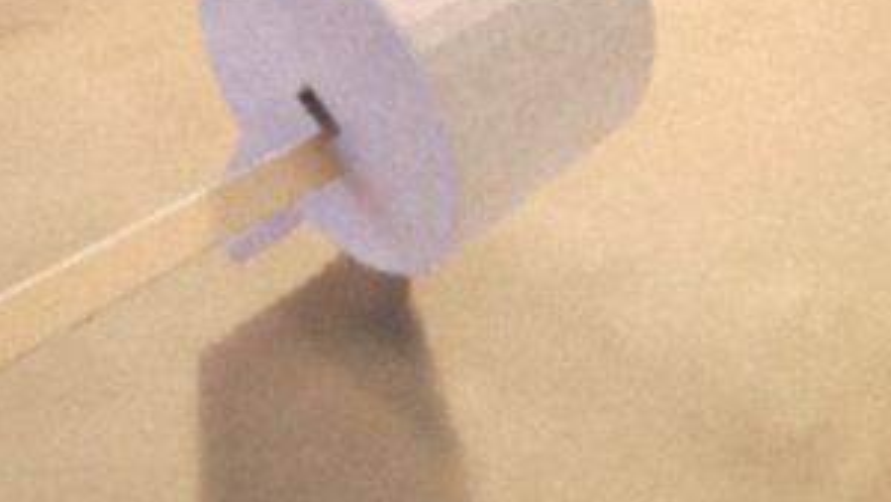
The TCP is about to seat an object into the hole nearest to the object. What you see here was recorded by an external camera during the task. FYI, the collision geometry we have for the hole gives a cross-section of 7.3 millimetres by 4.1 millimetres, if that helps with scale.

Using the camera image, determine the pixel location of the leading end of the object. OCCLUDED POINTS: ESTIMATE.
(328, 153)
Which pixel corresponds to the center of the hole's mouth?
(318, 112)
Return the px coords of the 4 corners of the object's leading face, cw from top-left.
(309, 136), (322, 128), (347, 170), (334, 177)
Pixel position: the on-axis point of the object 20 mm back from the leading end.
(191, 231)
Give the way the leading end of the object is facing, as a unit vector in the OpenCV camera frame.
[0.56, -0.43, 0.71]
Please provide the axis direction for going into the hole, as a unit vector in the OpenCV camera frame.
[0.63, -0.48, 0.61]
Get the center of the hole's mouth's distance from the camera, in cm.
11.4 cm
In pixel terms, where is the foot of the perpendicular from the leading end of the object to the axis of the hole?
(315, 114)
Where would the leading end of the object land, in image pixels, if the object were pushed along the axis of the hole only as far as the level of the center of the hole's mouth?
(331, 151)
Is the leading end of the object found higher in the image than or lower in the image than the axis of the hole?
Lower
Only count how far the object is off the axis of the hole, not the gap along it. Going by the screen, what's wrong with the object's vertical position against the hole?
It's low
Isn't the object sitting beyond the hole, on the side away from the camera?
Yes
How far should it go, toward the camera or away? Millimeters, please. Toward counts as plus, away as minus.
+3 mm
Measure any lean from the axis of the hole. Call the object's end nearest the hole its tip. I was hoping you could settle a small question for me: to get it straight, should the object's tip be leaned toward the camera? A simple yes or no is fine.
Yes
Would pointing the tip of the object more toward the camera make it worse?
No
